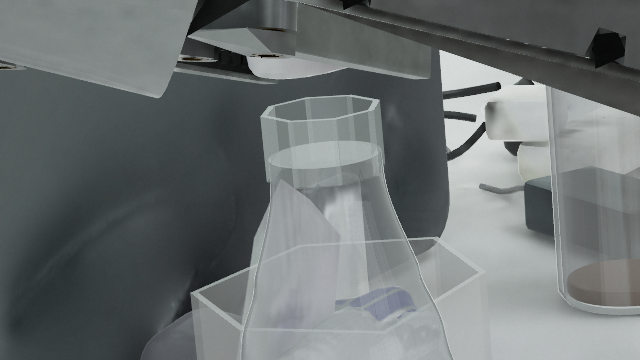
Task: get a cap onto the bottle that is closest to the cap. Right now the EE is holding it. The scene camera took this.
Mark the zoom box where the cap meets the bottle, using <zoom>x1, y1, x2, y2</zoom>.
<zoom>230, 0, 470, 240</zoom>
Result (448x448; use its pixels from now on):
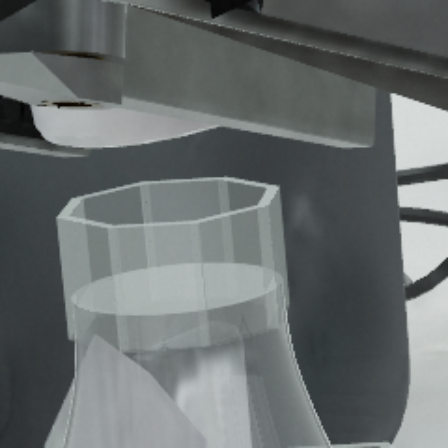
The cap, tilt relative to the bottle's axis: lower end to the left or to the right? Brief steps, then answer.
Lower end at (172, 110)
10 mm back along its center line: (155, 31)
If it were straight, that would be at (165, 29)
The difference has a component of 10.6 px to the left
At about 8.28 px/mm, that's 10.6 / 8.28 = 1.3 mm
Its back end leans asin(1.3 / 10) = 7° that way, so its lower end points to the right
Final answer: Right
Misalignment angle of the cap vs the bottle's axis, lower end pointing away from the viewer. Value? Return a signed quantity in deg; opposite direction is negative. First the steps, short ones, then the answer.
If it were straight, the cap would be seen about 80° from end-on
It's seen about 77° from end-on
Its back end leans 80 - 77 = 3° toward the viewer, so its lower end points away from the viewer
Final answer: 3
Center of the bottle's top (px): (167, 201)
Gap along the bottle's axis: 11.0 mm
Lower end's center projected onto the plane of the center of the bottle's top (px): (179, 198)
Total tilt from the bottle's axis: 8 deg
